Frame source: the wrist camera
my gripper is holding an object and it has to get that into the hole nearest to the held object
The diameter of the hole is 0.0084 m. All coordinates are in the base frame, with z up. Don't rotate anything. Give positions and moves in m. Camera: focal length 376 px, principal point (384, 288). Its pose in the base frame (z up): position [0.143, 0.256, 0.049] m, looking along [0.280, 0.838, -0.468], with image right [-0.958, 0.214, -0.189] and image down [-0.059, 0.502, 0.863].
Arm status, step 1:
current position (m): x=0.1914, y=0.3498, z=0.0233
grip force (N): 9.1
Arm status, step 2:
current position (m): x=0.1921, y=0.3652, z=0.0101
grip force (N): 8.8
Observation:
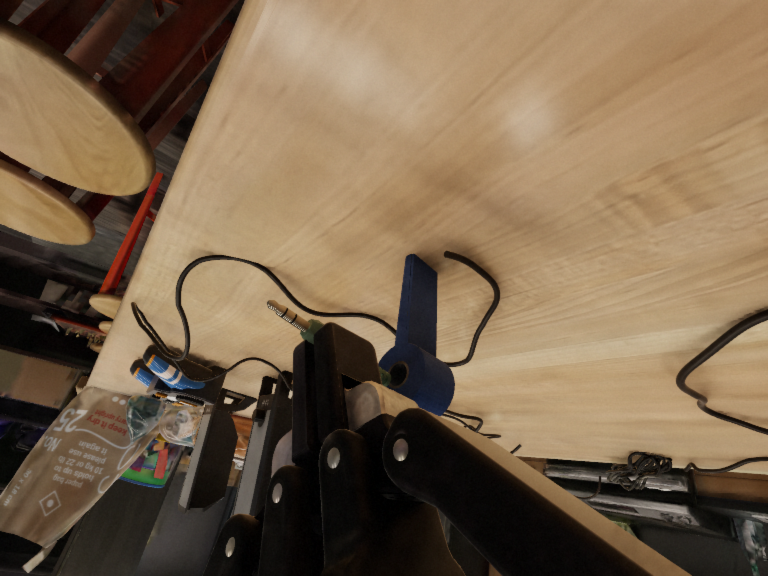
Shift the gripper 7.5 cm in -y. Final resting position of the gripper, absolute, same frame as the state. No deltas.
x=0.1921, y=0.2902, z=0.0101
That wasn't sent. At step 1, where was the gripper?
x=0.1914, y=0.3498, z=0.0233
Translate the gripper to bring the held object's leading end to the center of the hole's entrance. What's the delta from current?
x=-0.0037, y=0.0006, z=-0.0030
